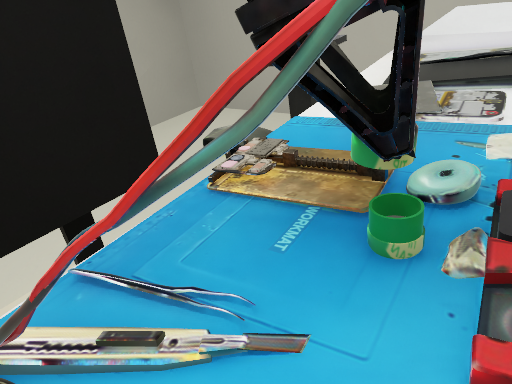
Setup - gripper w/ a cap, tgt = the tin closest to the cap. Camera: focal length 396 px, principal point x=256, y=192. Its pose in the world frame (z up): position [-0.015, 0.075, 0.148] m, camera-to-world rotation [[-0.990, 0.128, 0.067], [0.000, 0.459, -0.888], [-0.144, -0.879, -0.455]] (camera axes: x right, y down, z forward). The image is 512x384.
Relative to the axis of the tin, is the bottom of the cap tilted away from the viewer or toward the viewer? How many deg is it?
away, 1.6°
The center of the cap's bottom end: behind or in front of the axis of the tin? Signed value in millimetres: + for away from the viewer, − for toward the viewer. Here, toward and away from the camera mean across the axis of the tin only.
+6.0
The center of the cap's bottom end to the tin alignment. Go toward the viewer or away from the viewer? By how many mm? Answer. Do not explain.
toward, 6.0 mm
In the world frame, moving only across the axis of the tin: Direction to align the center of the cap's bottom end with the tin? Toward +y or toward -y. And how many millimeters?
+y, 7.7 mm
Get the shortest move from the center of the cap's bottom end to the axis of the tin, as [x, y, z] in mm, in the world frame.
[-4.7, 7.7, 0.0]
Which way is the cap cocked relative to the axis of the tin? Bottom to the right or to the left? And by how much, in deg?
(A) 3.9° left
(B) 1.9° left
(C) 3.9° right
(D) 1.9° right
A
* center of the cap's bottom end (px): x=382, y=155
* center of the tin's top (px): x=396, y=205
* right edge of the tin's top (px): x=424, y=205
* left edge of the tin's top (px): x=368, y=204
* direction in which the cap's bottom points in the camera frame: [0.09, 0.86, 0.50]
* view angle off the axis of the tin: 59.7°
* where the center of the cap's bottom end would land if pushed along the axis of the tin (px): x=382, y=199
